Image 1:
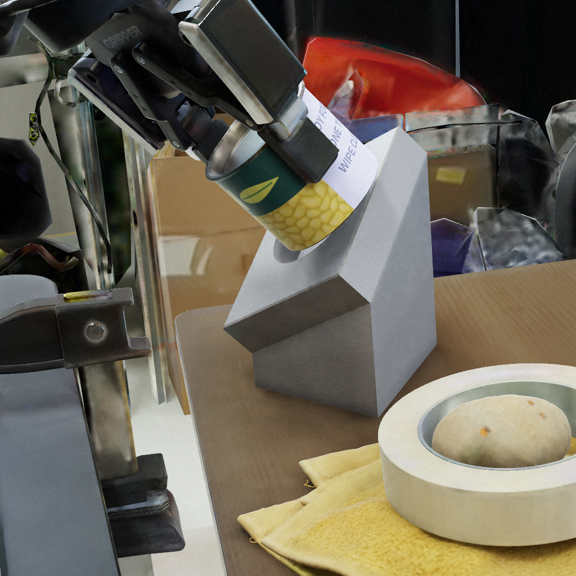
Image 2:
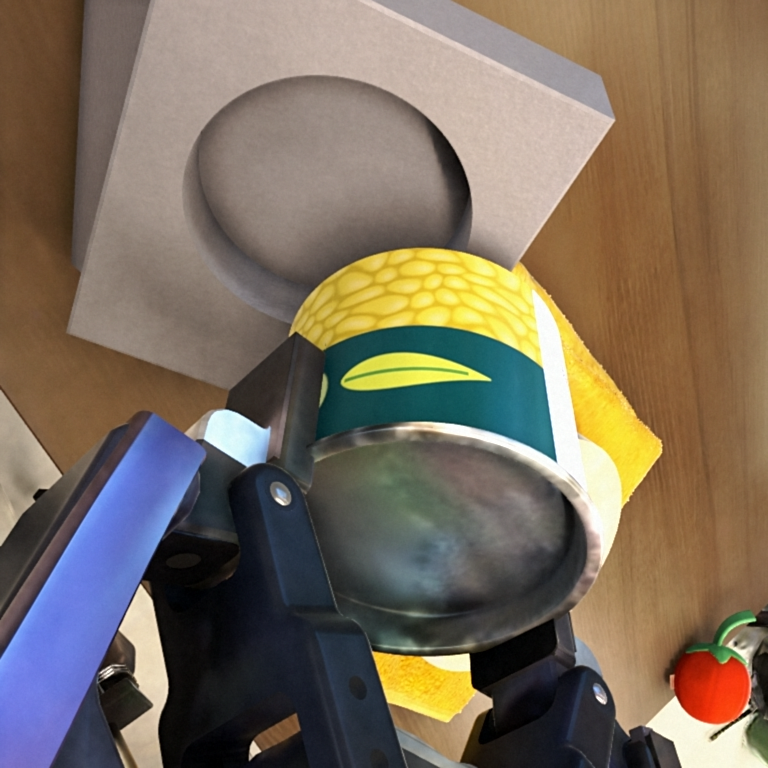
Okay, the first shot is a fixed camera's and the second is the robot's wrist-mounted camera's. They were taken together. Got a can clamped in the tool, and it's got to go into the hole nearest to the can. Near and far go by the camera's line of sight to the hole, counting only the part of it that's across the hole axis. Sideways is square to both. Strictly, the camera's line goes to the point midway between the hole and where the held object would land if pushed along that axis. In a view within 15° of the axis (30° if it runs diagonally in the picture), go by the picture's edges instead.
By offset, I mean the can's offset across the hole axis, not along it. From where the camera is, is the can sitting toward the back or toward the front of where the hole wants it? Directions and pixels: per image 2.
back
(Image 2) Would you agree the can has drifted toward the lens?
No
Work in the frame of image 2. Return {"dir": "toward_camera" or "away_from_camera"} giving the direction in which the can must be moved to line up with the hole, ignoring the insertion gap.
{"dir": "toward_camera"}
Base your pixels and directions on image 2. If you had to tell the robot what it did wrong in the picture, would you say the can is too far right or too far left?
I'd say it's too far right.
